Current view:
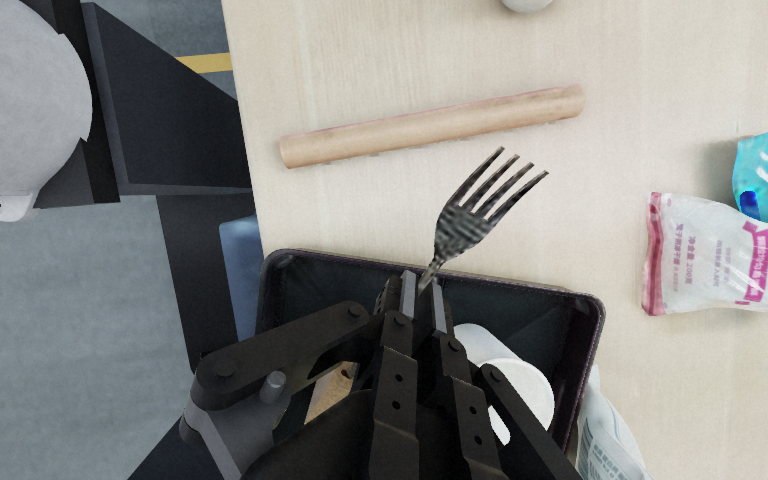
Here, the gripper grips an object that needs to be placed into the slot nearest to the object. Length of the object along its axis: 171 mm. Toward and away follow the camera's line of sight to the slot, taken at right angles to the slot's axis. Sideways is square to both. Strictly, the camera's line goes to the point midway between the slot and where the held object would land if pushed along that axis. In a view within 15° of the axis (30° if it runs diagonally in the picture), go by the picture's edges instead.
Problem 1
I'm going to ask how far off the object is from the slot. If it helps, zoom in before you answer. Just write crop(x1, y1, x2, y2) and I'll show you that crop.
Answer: crop(290, 330, 390, 430)
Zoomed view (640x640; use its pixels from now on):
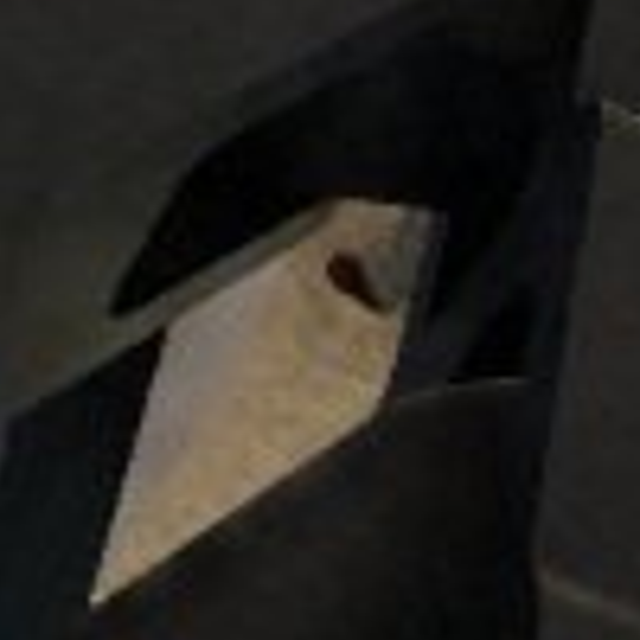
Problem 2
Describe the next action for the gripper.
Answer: Shift the object 2 mm to the left and 2 mm further from the camera. Then guide it straight in.
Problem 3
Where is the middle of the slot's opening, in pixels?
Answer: [379, 290]
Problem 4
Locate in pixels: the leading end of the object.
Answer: [389, 304]
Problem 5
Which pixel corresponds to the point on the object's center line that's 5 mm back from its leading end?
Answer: [407, 280]
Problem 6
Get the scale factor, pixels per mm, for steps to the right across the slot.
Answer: 9.7
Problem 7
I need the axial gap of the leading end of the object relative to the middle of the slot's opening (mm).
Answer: 2 mm
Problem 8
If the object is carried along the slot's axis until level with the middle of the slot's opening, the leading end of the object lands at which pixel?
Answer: [382, 314]
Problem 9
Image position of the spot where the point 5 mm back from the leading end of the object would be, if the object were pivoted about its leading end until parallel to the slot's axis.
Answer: [406, 279]
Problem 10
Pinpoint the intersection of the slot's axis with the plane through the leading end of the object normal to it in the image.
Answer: [386, 280]
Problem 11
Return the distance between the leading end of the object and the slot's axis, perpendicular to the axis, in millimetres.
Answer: 3 mm
